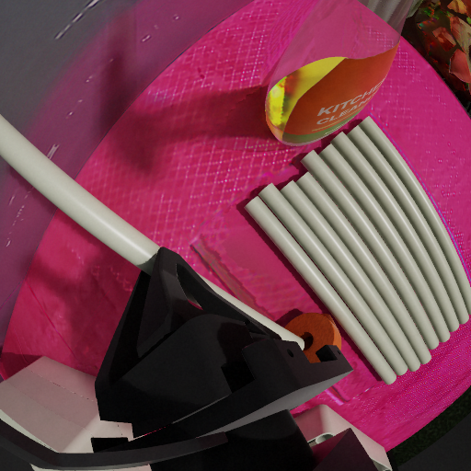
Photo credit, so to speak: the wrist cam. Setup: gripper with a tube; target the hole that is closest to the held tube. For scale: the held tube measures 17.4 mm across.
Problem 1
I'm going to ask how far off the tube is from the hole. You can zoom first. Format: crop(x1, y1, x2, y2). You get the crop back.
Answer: crop(260, 300, 360, 400)
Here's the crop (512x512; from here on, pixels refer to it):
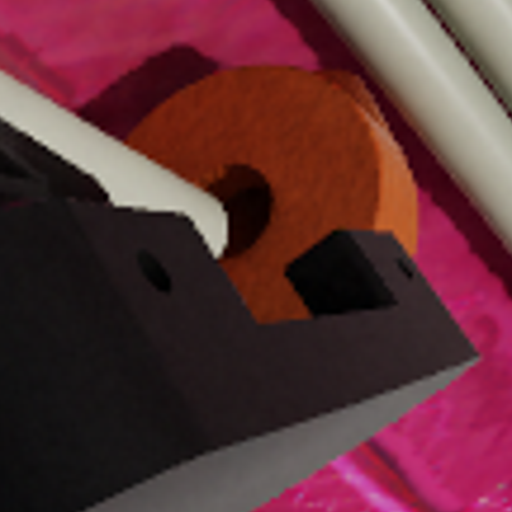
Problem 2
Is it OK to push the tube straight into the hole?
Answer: No. Tilt the tube's tail end 3.9° up in the image and 2.8° closer to the camera, pivoting on its leading end. Move the tube 7.8 mm up in the image and 3.0 mm farther from the camera. Then push it straight in.
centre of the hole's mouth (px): [224, 211]
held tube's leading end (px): [184, 237]
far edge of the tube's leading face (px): [154, 215]
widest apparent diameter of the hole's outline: 108 px
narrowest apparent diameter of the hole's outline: 85 px
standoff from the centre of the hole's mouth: 9.3 mm
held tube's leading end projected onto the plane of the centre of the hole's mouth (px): [209, 254]
